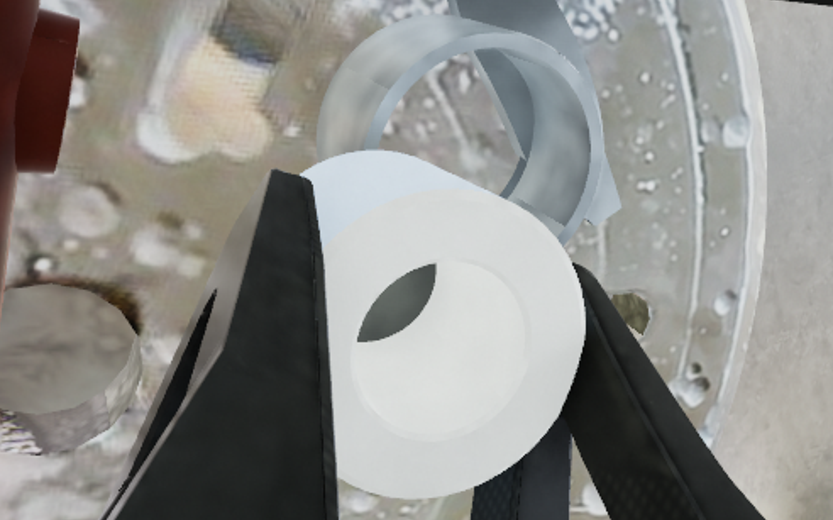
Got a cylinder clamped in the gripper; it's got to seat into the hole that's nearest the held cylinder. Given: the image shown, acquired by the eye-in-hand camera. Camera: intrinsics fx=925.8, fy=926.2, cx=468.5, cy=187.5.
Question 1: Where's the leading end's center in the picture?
[367, 272]

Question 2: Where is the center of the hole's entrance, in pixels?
[488, 167]

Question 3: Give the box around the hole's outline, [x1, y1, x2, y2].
[374, 47, 590, 278]

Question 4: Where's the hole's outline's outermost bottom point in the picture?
[487, 278]

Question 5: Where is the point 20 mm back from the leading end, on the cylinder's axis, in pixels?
[410, 316]

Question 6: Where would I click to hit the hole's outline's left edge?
[374, 180]

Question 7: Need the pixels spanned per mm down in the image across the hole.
6.5

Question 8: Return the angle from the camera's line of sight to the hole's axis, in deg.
29

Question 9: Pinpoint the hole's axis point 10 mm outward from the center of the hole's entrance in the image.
[518, 184]

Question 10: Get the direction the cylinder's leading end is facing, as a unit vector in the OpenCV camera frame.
[-0.35, -0.17, 0.92]

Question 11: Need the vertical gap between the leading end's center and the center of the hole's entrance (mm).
4.6

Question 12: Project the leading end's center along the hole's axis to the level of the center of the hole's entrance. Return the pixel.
[357, 261]

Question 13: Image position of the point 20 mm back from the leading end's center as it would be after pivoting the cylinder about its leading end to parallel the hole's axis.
[419, 331]

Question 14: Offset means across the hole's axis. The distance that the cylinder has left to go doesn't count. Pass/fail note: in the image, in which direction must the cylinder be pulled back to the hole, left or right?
Right

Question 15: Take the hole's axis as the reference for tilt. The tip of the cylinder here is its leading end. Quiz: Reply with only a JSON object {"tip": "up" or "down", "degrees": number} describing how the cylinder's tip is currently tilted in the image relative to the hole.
{"tip": "down", "degrees": 6}

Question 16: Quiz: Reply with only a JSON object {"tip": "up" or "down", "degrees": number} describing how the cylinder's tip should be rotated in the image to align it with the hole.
{"tip": "up", "degrees": 6}

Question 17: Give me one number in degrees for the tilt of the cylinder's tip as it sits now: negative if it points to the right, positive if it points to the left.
-3°

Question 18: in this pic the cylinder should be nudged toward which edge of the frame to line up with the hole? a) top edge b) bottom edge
a

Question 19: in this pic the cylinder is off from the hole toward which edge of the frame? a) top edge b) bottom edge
b
